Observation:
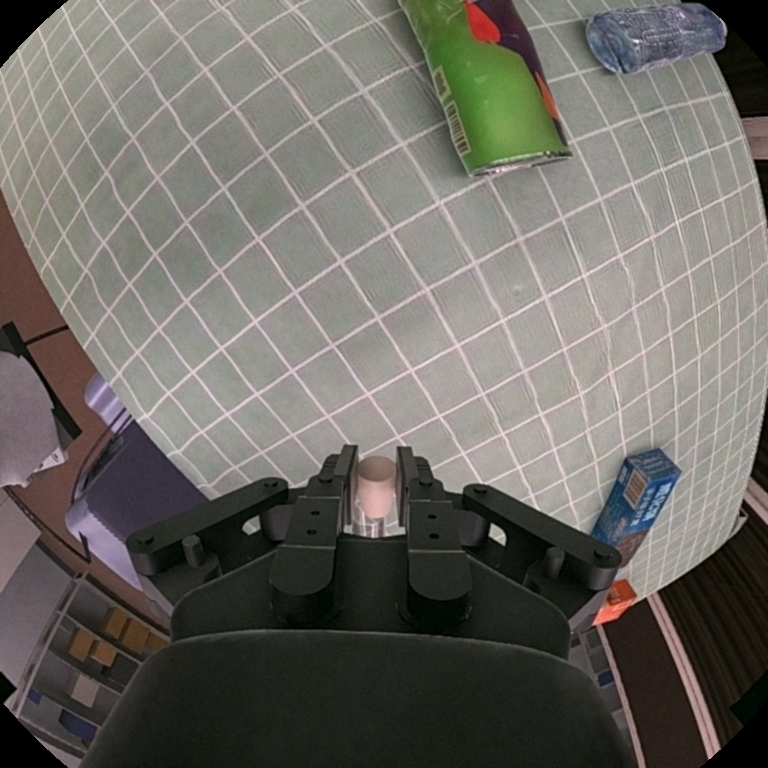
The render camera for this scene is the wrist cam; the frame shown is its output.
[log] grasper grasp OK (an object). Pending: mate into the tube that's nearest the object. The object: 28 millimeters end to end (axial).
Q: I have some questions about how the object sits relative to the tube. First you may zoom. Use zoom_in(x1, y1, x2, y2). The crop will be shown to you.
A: zoom_in(310, 450, 410, 550)
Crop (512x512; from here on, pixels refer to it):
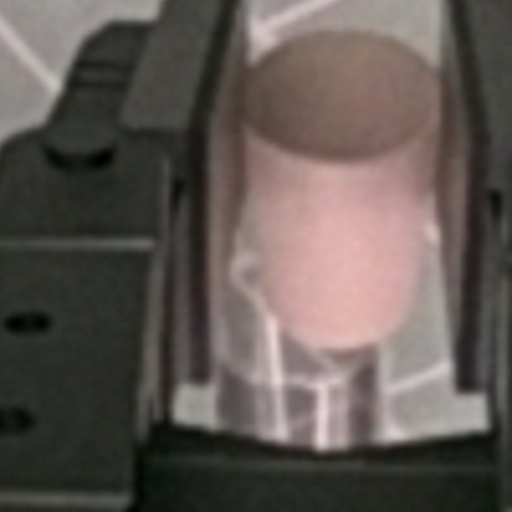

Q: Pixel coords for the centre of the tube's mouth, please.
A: (296, 310)

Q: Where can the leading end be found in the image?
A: (338, 294)

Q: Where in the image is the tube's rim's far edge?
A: (296, 250)

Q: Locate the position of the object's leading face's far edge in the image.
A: (337, 239)

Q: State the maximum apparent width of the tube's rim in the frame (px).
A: 167

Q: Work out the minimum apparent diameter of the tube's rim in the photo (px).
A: 123

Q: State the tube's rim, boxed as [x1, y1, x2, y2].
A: [213, 251, 380, 373]

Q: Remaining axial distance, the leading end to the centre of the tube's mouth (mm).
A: 4.5 mm

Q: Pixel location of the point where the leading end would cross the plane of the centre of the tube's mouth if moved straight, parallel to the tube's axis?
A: (338, 322)

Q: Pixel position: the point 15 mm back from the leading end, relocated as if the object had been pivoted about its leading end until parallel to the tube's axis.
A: (338, 190)
